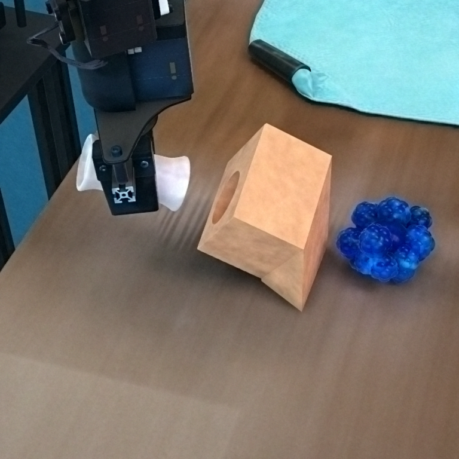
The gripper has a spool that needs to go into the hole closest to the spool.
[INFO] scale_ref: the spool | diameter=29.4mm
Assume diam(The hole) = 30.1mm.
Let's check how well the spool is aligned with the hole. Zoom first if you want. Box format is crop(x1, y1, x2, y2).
crop(40, 90, 250, 300)
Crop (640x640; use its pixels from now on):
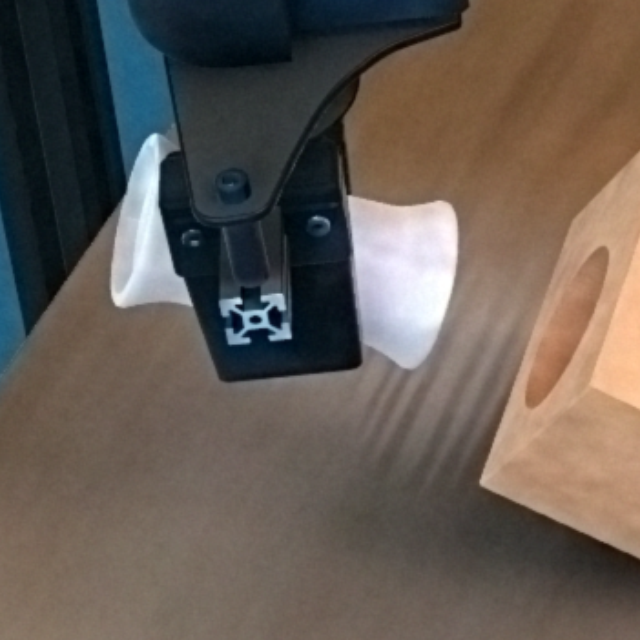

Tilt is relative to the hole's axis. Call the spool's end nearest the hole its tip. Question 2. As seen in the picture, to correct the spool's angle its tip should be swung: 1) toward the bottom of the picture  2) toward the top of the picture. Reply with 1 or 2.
1

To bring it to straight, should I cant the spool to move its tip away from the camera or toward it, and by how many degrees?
Tip toward the camera, 7°

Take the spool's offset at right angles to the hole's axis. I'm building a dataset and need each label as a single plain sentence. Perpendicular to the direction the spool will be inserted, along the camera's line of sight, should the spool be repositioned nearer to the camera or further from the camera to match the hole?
It should be repositioned nearer to the camera.

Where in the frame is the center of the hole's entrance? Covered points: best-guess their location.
(566, 327)

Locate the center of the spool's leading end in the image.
(429, 286)

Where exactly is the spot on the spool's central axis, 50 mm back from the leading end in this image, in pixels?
(146, 222)

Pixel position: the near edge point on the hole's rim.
(583, 335)

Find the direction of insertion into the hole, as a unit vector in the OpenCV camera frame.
[0.88, 0.41, 0.22]

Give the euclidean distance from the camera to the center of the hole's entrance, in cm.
49.5 cm

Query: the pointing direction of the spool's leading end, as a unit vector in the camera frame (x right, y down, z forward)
[0.93, 0.20, 0.32]

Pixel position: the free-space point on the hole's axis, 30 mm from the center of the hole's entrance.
(405, 251)

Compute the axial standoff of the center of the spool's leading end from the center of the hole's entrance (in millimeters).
20.8 mm

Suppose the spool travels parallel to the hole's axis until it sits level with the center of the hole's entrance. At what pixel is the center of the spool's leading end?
(536, 336)

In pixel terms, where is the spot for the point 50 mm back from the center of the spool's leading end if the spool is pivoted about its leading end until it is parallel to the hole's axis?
(163, 160)

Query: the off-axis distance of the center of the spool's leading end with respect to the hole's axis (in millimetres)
19.9 mm
